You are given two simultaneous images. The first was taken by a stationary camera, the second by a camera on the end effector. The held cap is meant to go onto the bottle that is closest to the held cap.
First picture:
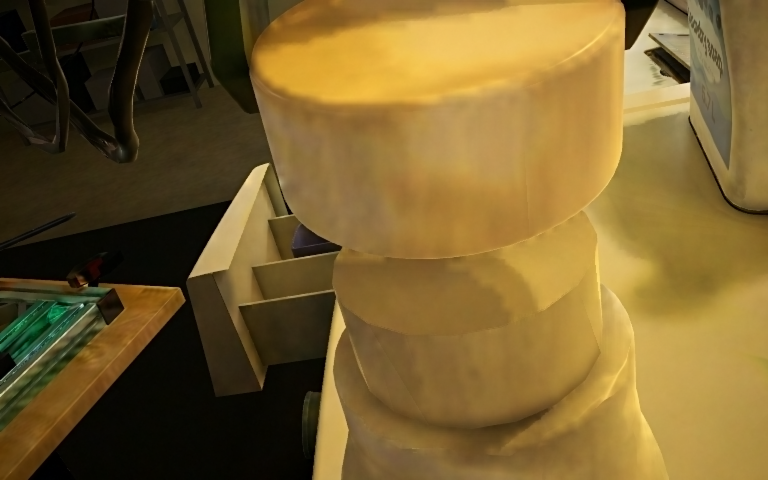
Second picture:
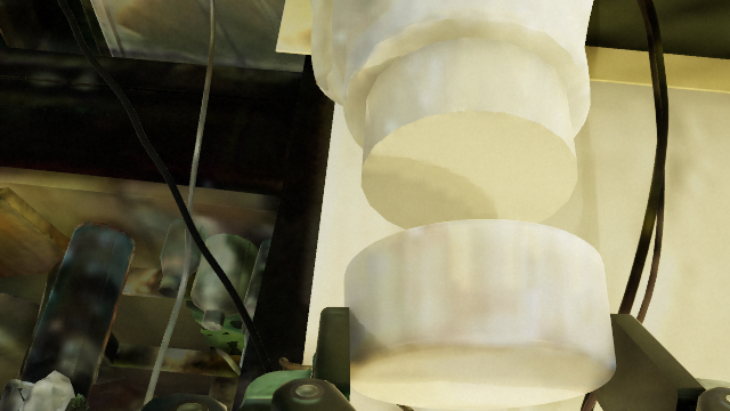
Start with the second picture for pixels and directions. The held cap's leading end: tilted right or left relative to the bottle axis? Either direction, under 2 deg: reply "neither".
neither
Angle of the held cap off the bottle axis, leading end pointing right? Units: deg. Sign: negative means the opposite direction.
-1
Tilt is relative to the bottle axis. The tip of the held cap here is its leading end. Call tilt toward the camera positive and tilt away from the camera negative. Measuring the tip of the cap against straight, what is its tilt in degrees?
+7°
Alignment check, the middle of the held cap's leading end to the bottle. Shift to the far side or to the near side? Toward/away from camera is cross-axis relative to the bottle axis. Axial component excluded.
near side
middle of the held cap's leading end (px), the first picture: (446, 154)
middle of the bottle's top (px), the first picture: (459, 247)
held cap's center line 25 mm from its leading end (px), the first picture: (428, 24)
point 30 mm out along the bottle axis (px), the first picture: (434, 115)
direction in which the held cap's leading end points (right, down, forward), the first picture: [0.17, 0.77, 0.62]
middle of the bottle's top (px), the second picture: (467, 184)
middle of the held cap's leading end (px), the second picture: (470, 273)
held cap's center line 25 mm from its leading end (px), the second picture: (476, 375)
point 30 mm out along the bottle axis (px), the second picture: (471, 286)
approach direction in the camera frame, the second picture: [0.05, -0.82, 0.57]
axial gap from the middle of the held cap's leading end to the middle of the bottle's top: 23.8 mm
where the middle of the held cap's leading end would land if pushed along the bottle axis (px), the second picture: (467, 194)
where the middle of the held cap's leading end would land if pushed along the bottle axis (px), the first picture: (465, 258)
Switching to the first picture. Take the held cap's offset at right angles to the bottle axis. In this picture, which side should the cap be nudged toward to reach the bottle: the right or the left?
It should be nudged toward the left.
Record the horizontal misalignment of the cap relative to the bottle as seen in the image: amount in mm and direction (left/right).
0.7 mm right
